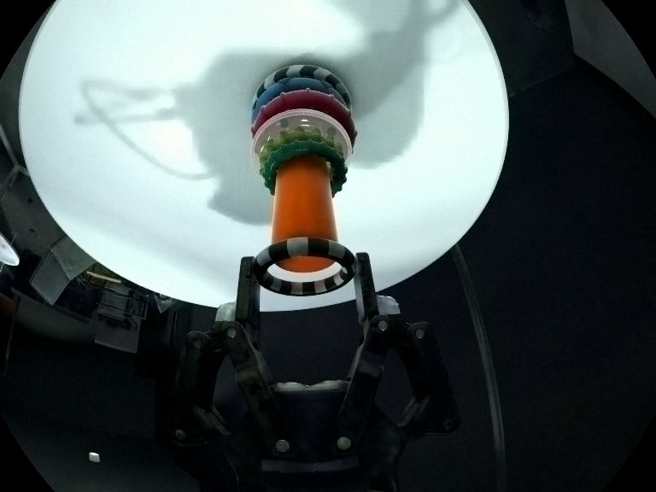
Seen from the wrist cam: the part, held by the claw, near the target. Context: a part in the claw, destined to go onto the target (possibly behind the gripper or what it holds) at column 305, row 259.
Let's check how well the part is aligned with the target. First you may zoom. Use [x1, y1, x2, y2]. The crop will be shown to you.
[210, 180, 370, 340]
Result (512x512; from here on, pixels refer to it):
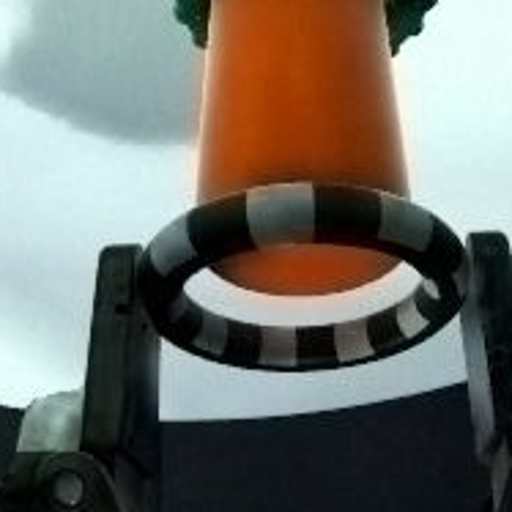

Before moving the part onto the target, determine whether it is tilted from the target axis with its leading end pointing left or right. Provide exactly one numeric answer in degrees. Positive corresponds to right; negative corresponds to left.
0

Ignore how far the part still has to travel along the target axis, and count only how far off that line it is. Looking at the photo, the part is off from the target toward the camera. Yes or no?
No

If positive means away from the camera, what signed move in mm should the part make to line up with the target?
-2.9 mm

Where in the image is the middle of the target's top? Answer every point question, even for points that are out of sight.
(305, 254)

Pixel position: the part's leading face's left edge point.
(145, 274)

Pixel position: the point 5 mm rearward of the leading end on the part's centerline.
(303, 292)

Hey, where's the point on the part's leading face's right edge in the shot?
(457, 260)

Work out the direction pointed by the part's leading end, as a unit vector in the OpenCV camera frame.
[-0.09, -0.84, 0.54]

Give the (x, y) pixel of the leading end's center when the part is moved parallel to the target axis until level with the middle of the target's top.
(301, 262)

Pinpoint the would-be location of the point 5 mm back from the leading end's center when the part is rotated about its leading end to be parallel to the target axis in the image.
(302, 292)
